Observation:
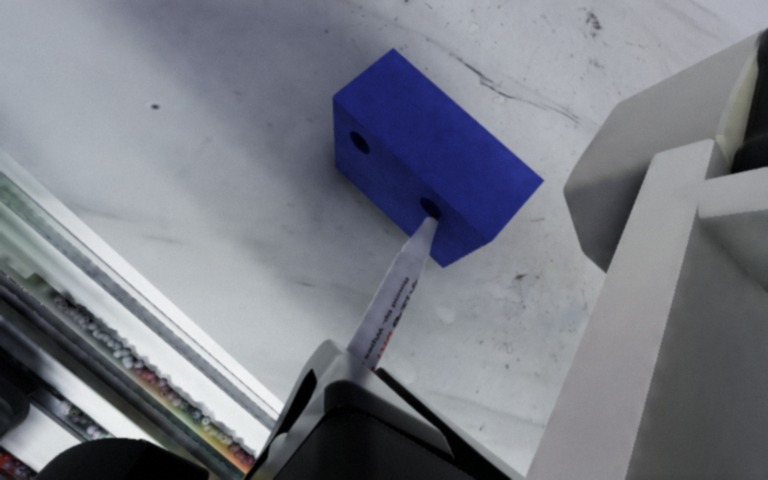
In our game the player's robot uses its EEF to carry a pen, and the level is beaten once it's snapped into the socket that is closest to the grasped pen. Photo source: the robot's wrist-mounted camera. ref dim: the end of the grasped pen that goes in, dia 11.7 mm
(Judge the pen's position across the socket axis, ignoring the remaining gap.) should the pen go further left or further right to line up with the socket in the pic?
further left

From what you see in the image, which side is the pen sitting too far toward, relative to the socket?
The right

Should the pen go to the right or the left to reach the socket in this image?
The left

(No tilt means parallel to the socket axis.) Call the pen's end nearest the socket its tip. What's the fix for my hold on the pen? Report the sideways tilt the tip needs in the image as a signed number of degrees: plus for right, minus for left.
13.8°

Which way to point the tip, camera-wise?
Toward the camera.
